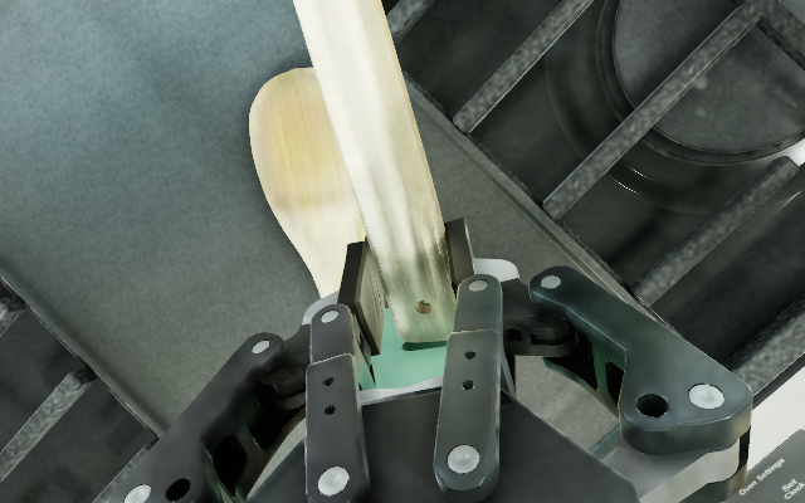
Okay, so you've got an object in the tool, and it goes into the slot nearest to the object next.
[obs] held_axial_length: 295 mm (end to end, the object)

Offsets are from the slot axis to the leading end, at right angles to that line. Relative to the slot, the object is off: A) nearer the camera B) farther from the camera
B

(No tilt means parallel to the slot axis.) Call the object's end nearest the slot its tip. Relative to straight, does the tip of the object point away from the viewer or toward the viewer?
away

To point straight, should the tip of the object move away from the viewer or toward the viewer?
toward

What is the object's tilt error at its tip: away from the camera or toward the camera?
The tip is off by 14° away from the camera.
